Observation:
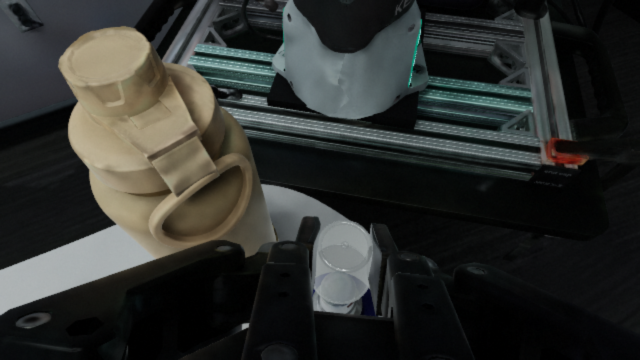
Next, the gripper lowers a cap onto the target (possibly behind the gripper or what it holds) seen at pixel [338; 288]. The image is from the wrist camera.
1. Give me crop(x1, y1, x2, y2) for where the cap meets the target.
crop(280, 220, 380, 320)
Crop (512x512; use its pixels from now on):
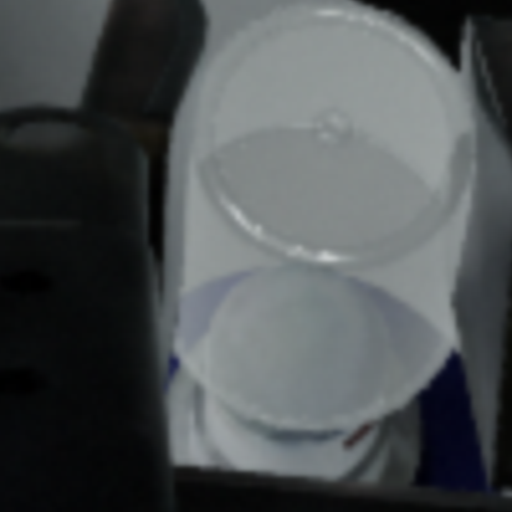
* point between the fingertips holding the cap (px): (323, 115)
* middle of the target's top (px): (298, 351)
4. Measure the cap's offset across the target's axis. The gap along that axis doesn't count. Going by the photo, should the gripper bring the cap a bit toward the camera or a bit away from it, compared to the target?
A bit toward the camera, 2 mm.
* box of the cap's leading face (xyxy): [151, 122, 466, 433]
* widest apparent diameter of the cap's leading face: 319 px
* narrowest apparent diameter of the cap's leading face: 307 px
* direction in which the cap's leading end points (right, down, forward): [-0.01, 0.52, 0.85]
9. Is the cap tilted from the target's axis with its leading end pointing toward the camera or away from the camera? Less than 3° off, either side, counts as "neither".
neither
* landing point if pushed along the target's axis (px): (302, 331)
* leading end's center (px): (309, 271)
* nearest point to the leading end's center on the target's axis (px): (305, 292)
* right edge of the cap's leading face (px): (467, 292)
